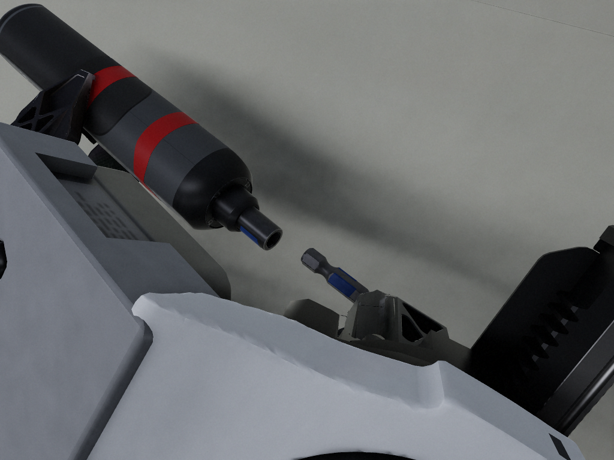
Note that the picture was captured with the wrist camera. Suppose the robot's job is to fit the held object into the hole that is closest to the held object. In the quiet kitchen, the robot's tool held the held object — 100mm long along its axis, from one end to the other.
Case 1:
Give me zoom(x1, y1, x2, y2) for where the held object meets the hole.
zoom(250, 190, 390, 330)
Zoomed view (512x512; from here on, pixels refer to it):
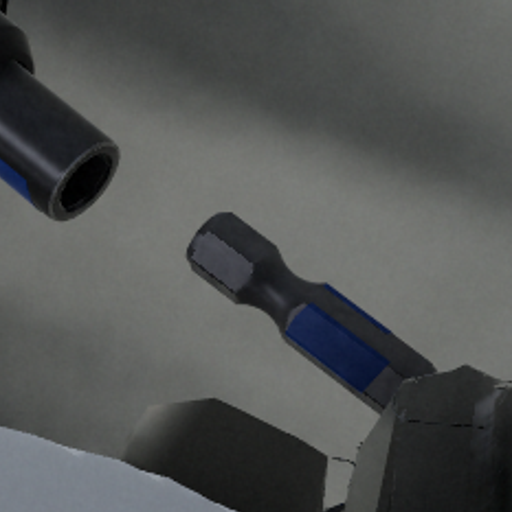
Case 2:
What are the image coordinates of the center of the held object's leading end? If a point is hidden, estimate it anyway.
x=203, y=234
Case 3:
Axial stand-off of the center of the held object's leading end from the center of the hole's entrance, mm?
14.7 mm
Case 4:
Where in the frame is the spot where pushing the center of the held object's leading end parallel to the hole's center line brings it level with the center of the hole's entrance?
x=97, y=148
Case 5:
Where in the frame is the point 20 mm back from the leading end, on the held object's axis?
x=365, y=358
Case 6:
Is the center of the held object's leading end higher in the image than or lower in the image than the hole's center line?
higher
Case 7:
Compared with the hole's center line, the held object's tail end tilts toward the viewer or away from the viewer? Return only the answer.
away
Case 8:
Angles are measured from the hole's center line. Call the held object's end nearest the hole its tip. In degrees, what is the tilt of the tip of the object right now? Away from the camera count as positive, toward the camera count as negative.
-6°
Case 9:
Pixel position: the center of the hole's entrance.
x=85, y=182
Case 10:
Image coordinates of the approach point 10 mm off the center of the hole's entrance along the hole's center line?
x=156, y=240
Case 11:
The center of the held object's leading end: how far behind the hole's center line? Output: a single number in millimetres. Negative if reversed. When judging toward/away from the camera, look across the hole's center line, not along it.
-3.2
